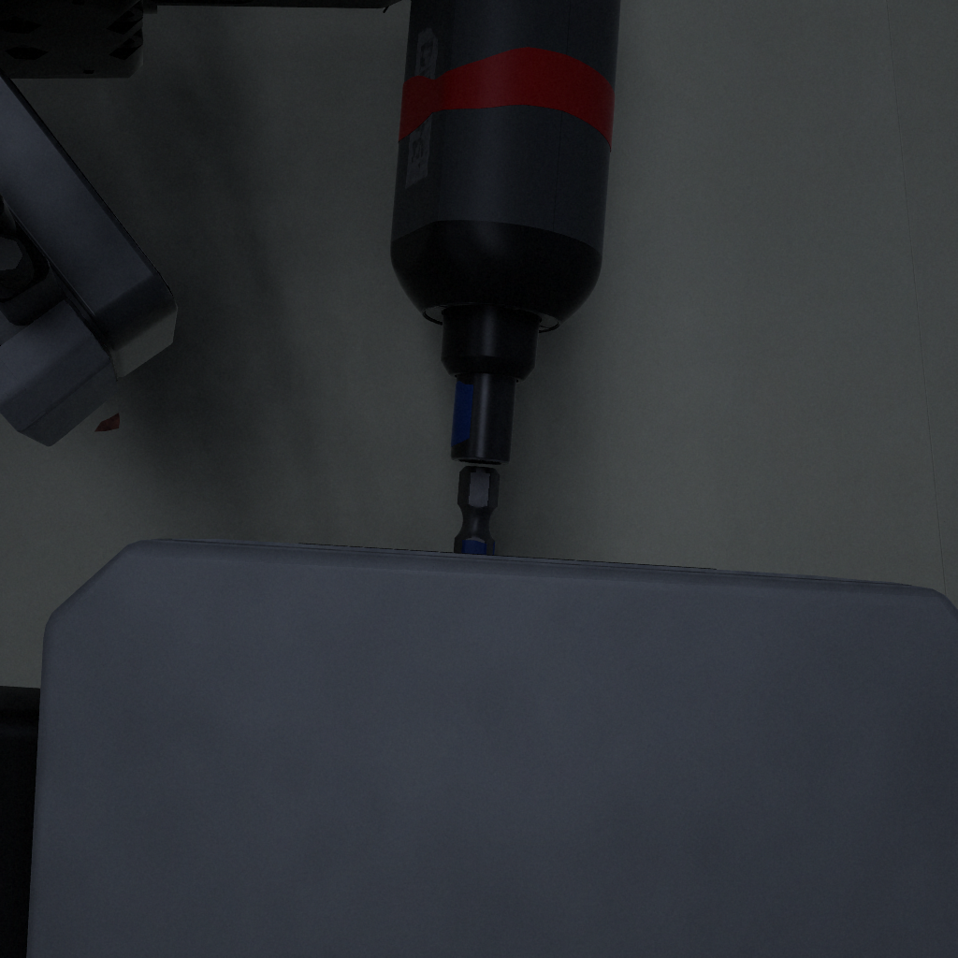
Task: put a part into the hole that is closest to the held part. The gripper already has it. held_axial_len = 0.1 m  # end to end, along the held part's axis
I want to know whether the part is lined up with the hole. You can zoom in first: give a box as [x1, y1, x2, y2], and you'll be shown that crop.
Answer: [390, 430, 520, 560]
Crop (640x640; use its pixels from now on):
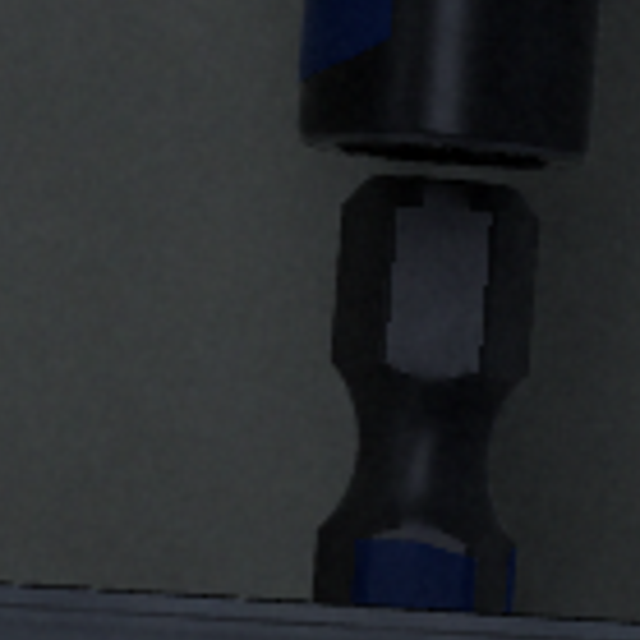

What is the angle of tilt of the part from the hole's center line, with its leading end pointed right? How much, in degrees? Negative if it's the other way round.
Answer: -0.2

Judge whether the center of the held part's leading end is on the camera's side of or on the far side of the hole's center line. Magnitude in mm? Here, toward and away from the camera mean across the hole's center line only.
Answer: Hard to tell from this view: probably between 3 mm to the far side and 14 mm to the far side. I'd look again from closer, or from another side.
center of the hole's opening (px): (442, 154)
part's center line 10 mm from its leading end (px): (422, 460)
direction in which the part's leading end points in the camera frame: [0.08, -1.00, 0.03]

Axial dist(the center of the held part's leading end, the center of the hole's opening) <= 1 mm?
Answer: yes
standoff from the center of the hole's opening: 1 mm
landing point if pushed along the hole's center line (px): (444, 163)
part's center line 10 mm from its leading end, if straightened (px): (421, 460)
